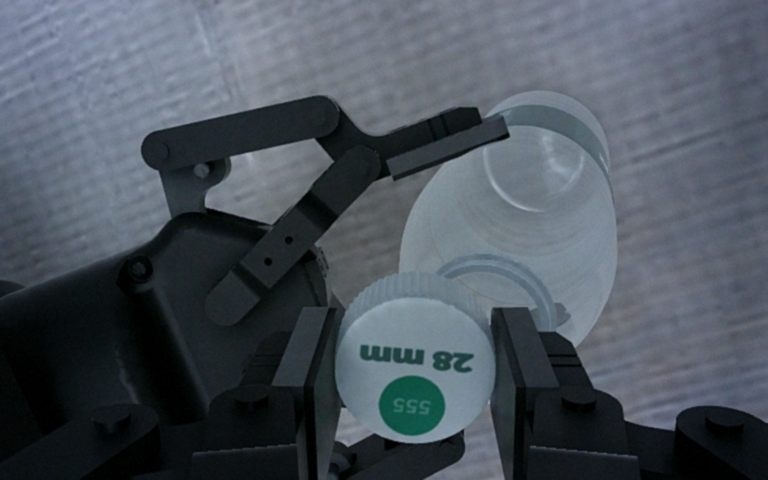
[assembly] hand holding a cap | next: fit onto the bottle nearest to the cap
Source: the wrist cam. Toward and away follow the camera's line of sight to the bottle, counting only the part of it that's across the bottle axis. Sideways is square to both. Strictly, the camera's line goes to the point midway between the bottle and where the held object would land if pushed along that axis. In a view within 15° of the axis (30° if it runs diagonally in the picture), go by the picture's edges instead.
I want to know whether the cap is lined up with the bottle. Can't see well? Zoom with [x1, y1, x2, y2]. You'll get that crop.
[230, 80, 630, 480]
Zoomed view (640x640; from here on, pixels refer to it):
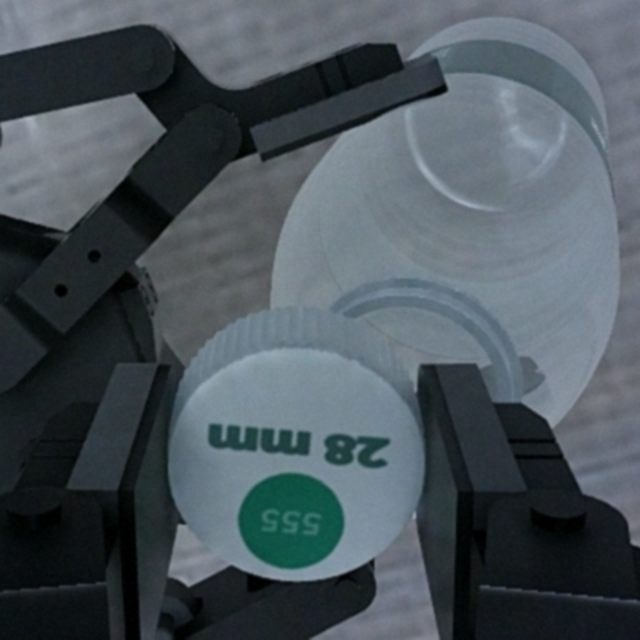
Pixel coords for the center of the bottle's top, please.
(394, 429)
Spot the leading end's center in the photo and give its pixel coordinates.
(296, 422)
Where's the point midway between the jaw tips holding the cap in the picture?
(295, 459)
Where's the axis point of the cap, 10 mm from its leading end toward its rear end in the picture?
(296, 455)
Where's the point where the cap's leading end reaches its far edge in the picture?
(253, 527)
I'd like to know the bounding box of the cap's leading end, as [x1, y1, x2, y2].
[173, 304, 419, 533]
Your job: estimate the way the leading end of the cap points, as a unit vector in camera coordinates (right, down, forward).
[0.03, -0.26, 0.96]
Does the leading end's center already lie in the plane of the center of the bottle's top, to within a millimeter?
no
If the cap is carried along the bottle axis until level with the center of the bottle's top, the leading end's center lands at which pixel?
(313, 389)
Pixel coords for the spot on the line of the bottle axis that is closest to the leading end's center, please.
(382, 465)
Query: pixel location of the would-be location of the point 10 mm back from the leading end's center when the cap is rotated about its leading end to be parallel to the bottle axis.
(278, 454)
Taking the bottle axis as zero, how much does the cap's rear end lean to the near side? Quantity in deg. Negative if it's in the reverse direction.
5
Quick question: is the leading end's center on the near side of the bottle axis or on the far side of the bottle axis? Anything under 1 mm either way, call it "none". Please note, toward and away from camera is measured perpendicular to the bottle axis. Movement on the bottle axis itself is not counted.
none
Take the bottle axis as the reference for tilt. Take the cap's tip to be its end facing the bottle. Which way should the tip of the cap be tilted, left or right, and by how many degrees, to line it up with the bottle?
Right, 11 degrees
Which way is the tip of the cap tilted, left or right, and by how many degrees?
Left, 11 degrees
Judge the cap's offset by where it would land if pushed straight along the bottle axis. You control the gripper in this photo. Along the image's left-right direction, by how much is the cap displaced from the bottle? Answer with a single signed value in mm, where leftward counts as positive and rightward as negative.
+12 mm
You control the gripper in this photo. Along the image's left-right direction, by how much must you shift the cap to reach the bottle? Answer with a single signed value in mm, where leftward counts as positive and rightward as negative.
-12 mm
